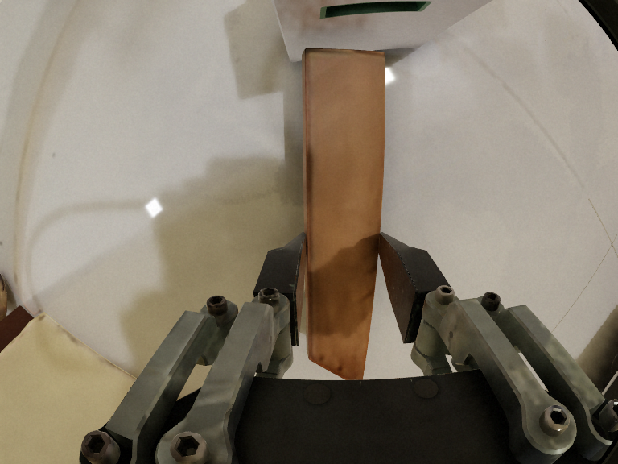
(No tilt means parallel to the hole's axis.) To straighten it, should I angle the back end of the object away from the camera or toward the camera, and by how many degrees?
Away from the camera, 2 degrees
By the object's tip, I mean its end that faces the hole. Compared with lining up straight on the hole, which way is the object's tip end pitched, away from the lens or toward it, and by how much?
Away from the lens, 2°
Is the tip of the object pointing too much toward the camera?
No
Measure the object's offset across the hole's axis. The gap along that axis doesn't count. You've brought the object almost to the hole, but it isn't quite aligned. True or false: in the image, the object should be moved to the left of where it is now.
False
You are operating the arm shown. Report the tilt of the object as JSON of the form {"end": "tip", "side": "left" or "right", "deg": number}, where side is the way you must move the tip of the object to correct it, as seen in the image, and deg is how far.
{"end": "tip", "side": "left", "deg": 10}
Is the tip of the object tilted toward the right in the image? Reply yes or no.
yes
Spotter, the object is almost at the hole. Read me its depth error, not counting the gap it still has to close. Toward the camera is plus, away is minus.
-23.6 mm
